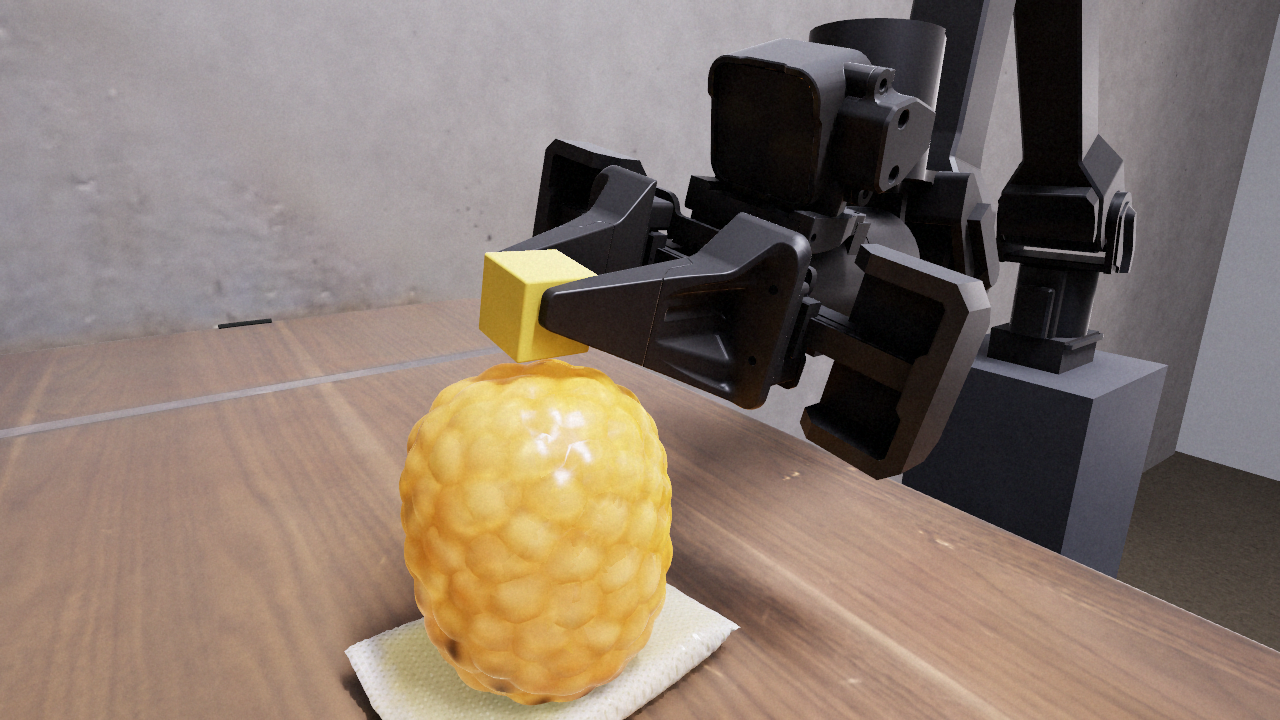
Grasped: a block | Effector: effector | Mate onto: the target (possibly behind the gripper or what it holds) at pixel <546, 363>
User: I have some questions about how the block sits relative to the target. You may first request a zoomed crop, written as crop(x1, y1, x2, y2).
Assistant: crop(430, 220, 600, 390)
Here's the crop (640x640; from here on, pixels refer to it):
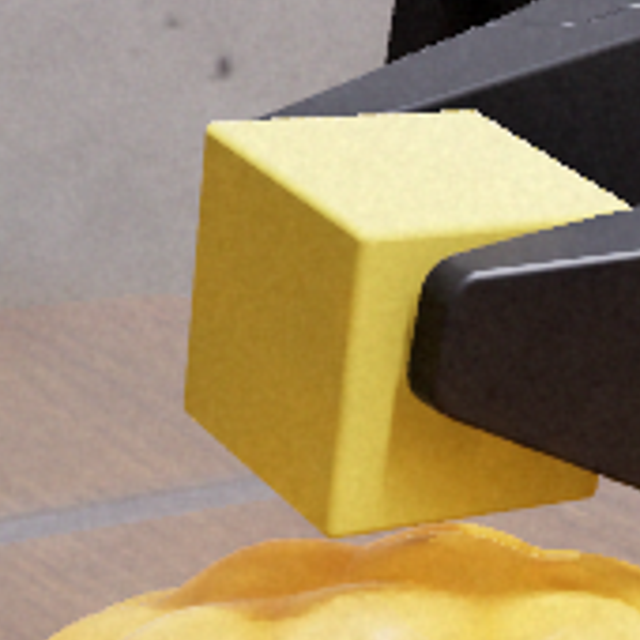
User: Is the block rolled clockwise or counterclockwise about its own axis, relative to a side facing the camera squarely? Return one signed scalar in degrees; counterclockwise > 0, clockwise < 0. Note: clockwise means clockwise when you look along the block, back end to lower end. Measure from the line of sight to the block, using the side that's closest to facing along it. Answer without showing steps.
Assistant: 32.7
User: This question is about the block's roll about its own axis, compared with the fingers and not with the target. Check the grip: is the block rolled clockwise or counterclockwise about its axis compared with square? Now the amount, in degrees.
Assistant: Clockwise, 5.2°
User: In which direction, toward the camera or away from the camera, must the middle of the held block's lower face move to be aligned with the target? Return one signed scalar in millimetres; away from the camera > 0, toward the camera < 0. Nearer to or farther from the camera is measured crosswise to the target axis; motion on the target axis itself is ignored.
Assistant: -1
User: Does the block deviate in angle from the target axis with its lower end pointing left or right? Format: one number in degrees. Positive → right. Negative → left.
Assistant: -8.4
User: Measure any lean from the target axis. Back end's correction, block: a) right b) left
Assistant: b
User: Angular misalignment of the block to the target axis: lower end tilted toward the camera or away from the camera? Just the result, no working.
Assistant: Away
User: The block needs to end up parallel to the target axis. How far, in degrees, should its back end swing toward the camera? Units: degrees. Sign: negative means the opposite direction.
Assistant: -9.2
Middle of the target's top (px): (438, 541)
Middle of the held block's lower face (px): (388, 456)
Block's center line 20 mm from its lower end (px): (416, 222)
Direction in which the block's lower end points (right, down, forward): [-0.17, 0.89, 0.42]
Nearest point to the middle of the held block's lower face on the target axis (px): (435, 458)
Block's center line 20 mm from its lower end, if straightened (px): (377, 210)
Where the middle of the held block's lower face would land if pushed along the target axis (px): (392, 538)
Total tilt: 12.4°
